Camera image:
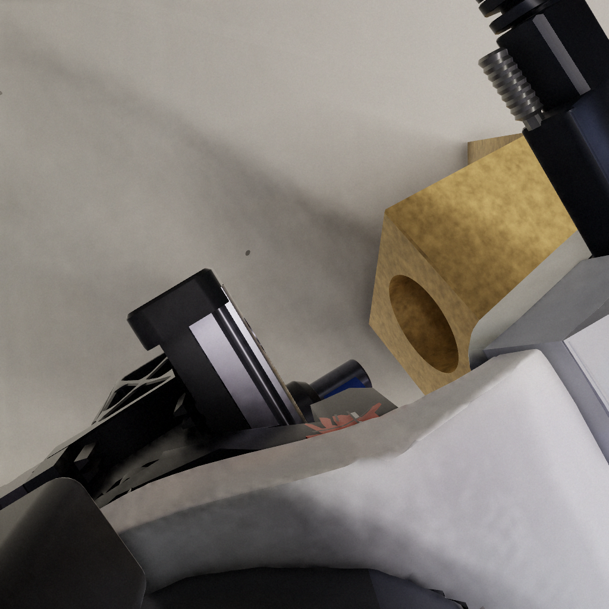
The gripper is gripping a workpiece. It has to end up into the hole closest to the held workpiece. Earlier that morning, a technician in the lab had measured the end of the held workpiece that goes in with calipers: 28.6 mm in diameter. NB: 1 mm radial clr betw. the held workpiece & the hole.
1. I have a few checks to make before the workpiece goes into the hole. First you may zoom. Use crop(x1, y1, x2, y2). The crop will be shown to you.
crop(270, 230, 470, 430)
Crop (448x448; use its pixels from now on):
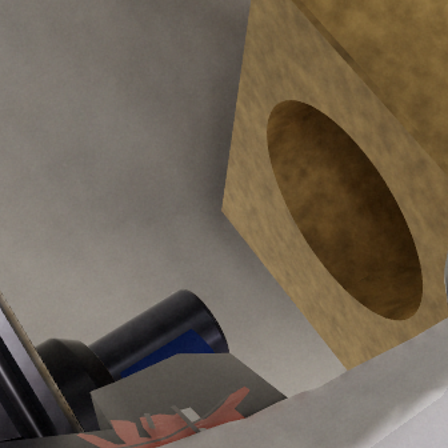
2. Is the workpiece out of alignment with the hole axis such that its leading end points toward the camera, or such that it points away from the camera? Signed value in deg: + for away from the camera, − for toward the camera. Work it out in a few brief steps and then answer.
Leading end at (204, 324)
10 mm back along its center line: (135, 367)
If it were straight, that would be at (134, 366)
The difference has a component of 0.2 px toward the camera
At about 1.93 px/mm, that's 0.2 / 1.93 = 0.1 mm
Its tail end leans asin(0.1 / 10) = 1° that way, so its leading end points away from the camera
Final answer: 1
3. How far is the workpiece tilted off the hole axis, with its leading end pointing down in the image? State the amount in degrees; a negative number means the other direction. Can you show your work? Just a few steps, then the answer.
Leading end at (204, 324)
10 mm back along its center line: (135, 367)
If it were straight, that would be at (134, 366)
The difference has a component of 1.0 px down in the image
At about 8.62 px/mm, that's 1.0 / 8.62 = 0.1 mm
Its tail end leans asin(0.1 / 10) = 1° that way, so its leading end points up in the image
Final answer: -1
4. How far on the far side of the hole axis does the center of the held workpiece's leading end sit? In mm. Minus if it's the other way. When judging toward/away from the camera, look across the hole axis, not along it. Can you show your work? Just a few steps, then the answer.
Leading end at (204, 324), hole at (340, 211)
Gap along the axis ≈ 21.8 mm
Pushed straight in, it lands at (350, 236)
Its miss has a component of 4.8 px away from the camera
Scale that way ≈ 3.2 px/mm
Offset = 4.8 / 3.2 = 1.5 mm
Final answer: 1.5
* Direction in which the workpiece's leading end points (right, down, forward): [0.84, -0.48, 0.27]
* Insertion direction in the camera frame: [0.84, -0.47, 0.26]
